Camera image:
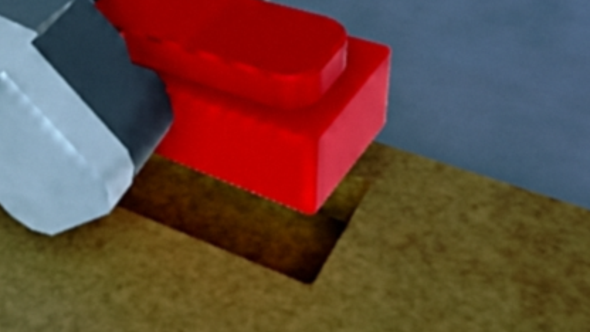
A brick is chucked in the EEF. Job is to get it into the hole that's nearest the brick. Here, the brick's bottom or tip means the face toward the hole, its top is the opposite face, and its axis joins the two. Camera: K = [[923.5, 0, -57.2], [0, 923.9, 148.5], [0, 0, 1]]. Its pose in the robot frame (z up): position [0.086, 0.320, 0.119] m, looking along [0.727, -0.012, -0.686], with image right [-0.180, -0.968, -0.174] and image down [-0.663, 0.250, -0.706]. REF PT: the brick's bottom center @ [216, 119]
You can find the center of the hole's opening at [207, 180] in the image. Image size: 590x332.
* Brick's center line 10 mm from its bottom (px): [211, 50]
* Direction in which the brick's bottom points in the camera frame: [0.24, 0.72, 0.65]
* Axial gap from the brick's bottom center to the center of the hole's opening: 10.9 mm
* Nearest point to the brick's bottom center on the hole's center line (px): [209, 116]
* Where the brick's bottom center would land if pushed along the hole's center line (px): [213, 183]
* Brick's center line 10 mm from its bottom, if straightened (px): [218, 50]

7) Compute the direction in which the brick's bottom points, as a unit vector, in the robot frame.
[-0.05, -0.06, -1.00]

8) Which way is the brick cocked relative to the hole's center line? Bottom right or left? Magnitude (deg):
Right, 4°

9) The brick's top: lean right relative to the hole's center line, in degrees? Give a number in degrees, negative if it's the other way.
-4

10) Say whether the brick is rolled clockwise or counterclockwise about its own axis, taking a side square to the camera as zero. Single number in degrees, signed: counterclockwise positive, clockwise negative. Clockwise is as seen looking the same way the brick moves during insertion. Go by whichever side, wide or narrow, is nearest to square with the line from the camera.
-34

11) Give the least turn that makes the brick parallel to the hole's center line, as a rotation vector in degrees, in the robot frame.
[3, -3, 0]

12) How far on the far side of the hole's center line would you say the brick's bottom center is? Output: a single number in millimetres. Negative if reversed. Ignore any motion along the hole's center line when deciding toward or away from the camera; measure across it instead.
-0.5

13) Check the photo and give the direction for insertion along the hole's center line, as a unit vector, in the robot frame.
[0.00, 0.00, -1.00]

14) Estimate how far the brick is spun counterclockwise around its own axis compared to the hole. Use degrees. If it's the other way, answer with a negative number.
-5

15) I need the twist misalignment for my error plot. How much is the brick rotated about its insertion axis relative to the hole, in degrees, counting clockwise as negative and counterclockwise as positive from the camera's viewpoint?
-5°

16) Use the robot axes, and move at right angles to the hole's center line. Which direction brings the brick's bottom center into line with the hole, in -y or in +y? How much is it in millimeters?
+y, 0.5 mm
